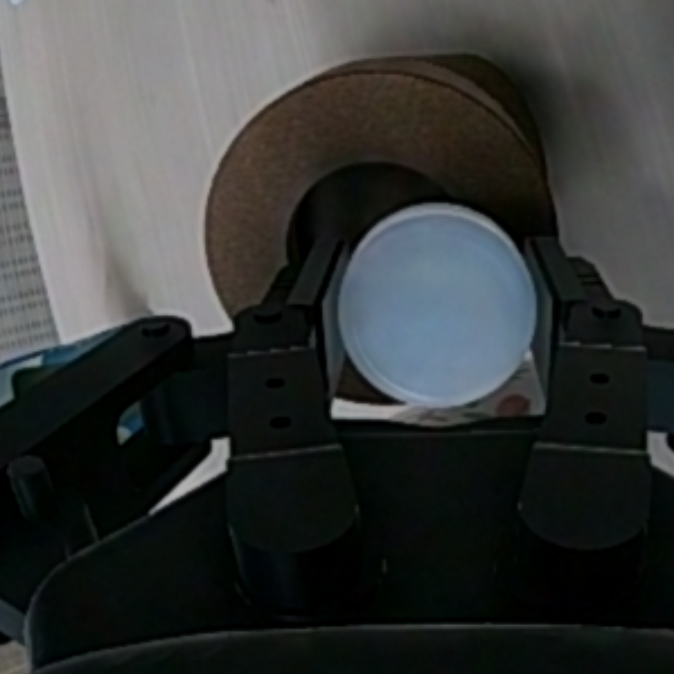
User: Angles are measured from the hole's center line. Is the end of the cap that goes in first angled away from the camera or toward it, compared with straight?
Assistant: away
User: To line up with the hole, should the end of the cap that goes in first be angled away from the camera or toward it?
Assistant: toward
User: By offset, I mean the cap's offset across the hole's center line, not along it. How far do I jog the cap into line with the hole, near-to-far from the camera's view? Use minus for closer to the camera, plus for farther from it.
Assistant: -5 mm
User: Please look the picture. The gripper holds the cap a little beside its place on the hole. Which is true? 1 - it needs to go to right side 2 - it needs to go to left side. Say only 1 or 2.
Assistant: 2
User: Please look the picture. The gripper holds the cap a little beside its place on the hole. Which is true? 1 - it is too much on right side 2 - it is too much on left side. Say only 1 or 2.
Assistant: 1
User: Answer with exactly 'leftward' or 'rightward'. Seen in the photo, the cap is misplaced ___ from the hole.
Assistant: rightward
